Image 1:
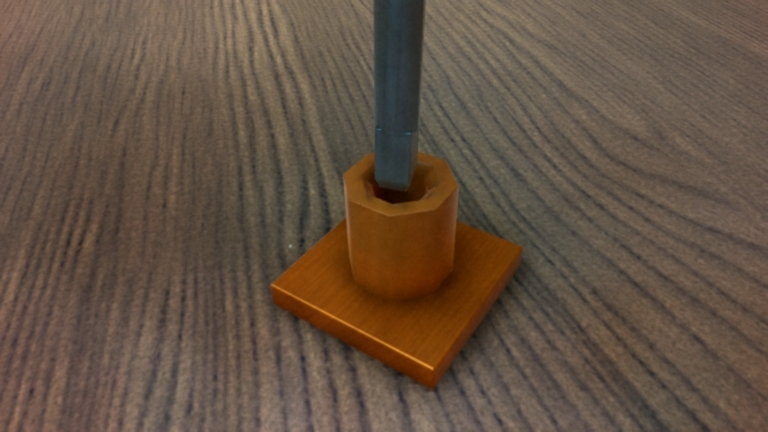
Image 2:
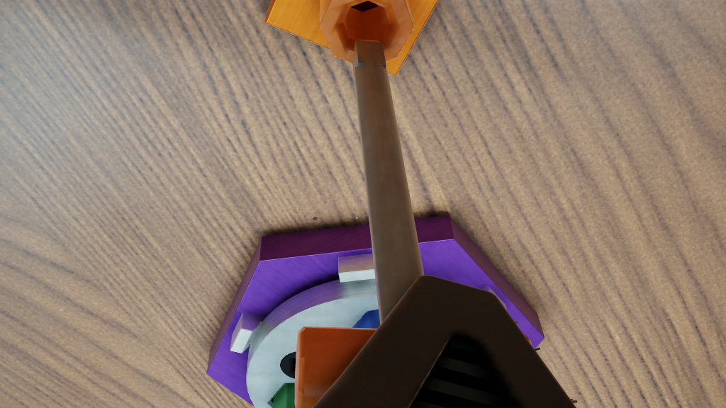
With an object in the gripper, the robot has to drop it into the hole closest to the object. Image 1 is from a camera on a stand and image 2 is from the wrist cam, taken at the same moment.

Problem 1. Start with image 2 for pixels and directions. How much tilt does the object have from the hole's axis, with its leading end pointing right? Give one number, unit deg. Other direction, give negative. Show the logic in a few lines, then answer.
Leading end at (366, 49)
50 mm back along its center line: (380, 145)
If it were straight, that would be at (376, 144)
The difference has a component of 4.4 px right
At about 4.09 px/mm, that's 4.4 / 4.09 = 1.1 mm
Its tail end leans asin(1.1 / 50) = 1° that way, so its leading end points left
Final answer: -1
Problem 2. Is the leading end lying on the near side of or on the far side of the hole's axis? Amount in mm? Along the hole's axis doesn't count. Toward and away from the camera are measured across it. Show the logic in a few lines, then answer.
Image 2: leading end at (366, 49), hole at (367, 26)
Image 1: leading end at (396, 182), hole at (399, 179)
Let g be the gap along the axis, d the offset away from image 2's camera, and s the offset to the right in image 2
s ≈ -0.7 mm
In image 2 it looks 6.4 mm out along the axis: 0.43 g + 0.9 d = 6.4
In image 1 it looks -0.7 mm out along the axis: 0.81 g - 0.59 d - 0.02 s = -0.7
Solving: g = 3.2 mm, d = 5.6 mm
Final answer: 5.6 mm to the far side
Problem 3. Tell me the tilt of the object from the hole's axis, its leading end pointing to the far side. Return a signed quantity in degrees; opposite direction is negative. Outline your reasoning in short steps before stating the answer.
If it were straight, the object would be seen about 27° from end-on
It's seen about 28° from end-on
Its tail end leans 28 - 27 = 1° to the far side, so its leading end points to the near side
Final answer: -1
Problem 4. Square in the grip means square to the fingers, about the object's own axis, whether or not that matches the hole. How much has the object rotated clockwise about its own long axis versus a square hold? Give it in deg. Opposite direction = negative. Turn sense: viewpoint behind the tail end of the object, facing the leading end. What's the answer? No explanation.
-9
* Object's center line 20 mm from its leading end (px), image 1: (397, 104)
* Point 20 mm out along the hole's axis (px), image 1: (399, 104)
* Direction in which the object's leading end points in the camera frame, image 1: [0.00, 0.77, 0.64]
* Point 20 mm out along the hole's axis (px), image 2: (370, 58)
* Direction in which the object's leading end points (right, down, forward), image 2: [-0.06, -0.64, 0.77]
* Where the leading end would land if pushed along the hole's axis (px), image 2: (366, 44)
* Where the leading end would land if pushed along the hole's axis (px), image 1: (396, 193)
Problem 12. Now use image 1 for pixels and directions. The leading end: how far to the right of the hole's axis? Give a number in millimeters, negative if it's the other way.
-0.9
